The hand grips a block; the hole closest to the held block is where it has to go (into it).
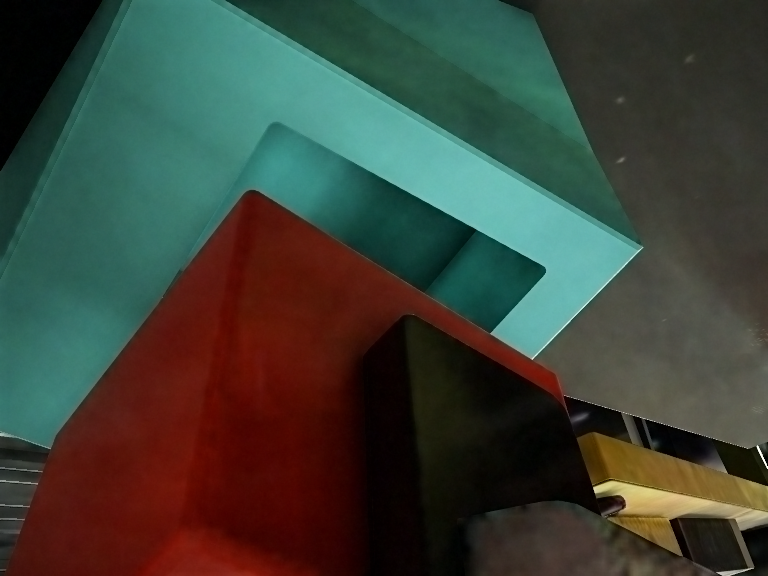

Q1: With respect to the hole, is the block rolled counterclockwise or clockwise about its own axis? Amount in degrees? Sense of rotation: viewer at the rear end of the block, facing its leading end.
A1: 5 degrees clockwise

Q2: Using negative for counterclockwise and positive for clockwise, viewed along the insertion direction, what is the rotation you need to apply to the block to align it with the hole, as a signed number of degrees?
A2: -5°

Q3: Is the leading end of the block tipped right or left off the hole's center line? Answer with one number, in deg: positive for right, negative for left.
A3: 1

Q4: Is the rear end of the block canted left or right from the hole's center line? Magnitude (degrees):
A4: 1 degree left

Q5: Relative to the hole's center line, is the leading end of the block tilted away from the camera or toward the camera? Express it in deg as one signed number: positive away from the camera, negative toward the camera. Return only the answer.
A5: 0

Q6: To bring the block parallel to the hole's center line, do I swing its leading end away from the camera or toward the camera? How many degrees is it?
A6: 0 degrees

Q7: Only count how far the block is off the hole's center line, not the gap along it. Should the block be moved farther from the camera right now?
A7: Yes

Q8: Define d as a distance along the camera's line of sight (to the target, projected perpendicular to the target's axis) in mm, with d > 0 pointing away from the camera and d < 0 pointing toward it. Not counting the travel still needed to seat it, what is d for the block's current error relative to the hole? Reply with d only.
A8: -4.7

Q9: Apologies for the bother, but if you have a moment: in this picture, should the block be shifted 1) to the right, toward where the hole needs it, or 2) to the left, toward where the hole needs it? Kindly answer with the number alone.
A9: 1

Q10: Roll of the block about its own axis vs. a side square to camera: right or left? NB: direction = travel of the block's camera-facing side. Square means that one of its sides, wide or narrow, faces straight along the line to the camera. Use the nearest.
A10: Right
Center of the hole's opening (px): x=333, y=313
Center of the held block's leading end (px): x=303, y=403
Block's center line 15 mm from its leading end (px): x=298, y=497
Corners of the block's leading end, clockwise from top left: x=250, y=181, x=560, y=372, x=340, y=557, x=54, y=433
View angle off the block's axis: 45 degrees
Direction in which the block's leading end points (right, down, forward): [-0.04, -0.60, 0.80]
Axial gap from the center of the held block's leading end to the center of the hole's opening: 24.2 mm
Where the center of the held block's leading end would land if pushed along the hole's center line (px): x=307, y=289
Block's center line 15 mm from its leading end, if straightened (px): x=300, y=498
